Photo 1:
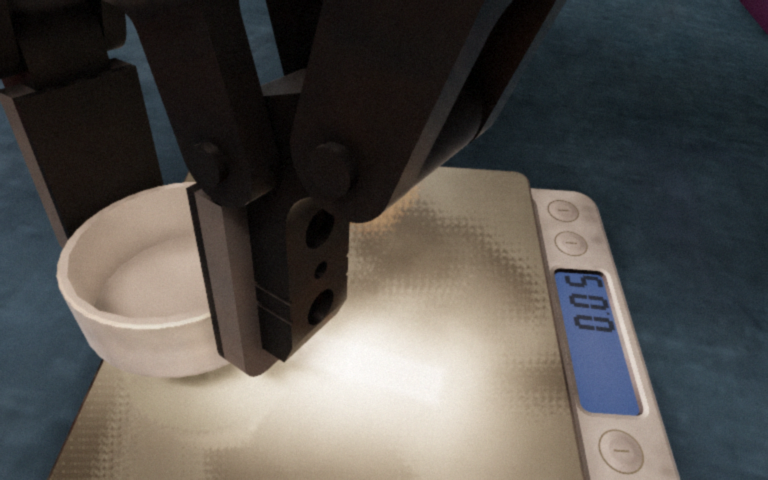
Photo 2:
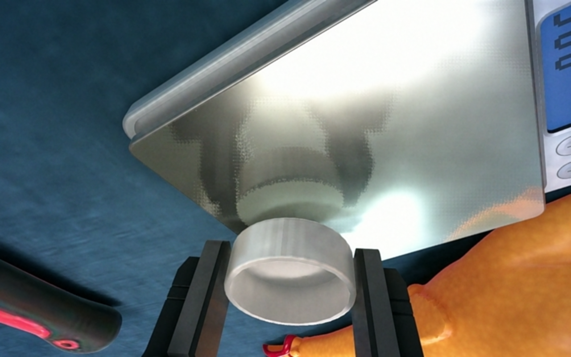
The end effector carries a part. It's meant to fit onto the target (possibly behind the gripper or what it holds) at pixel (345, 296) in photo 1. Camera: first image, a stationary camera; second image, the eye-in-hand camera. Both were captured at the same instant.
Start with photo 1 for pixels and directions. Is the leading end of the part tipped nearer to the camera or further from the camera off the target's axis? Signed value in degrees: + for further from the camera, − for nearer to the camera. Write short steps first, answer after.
If it were straight, the part would be seen about 38° from end-on
It's seen about 45° from end-on
Its rear end leans 45 - 38 = 7° further from the camera, so its leading end points nearer to the camera
Final answer: -7
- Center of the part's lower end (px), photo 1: [192, 299]
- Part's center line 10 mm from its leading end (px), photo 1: [181, 264]
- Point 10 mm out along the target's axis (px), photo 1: [344, 269]
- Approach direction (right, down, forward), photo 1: [-0.04, 0.66, 0.75]
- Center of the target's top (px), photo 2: [359, 185]
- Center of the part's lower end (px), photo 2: [292, 254]
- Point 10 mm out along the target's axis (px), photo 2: [364, 211]
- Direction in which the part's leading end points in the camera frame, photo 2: [0.07, -0.67, 0.74]
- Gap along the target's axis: 9.4 mm
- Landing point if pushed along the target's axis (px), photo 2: [291, 231]
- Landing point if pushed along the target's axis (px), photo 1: [202, 323]
